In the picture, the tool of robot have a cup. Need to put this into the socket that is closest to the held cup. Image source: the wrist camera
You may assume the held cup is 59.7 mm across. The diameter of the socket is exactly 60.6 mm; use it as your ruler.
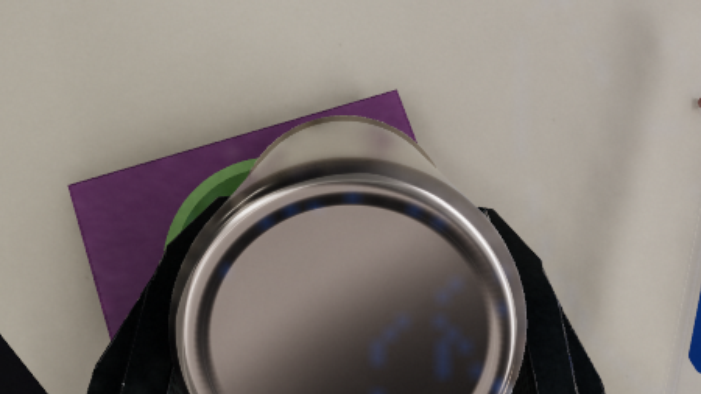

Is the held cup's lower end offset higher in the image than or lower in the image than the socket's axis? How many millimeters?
higher, 7 mm
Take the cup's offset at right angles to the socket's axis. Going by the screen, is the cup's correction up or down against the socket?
The correction is down on the screen.
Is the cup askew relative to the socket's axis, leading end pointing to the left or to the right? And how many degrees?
right, 3 deg
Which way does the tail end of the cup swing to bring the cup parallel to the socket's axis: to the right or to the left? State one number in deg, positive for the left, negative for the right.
-3
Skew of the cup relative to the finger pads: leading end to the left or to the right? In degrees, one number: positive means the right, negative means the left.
-1
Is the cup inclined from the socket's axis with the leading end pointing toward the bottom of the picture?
no
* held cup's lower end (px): [345, 223]
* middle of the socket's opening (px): [272, 258]
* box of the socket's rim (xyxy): [175, 168, 366, 355]
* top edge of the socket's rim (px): [275, 167]
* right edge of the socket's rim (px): [366, 259]
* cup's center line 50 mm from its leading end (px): [347, 278]
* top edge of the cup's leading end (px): [346, 115]
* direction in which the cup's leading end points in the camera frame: [-0.05, -0.20, 0.98]
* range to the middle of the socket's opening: 16.7 cm
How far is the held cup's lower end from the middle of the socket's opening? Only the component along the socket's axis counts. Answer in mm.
Unclear when looking along the axis: probably 16 to 33 mm. A side view would help.
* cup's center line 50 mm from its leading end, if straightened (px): [364, 175]
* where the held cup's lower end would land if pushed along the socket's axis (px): [340, 236]
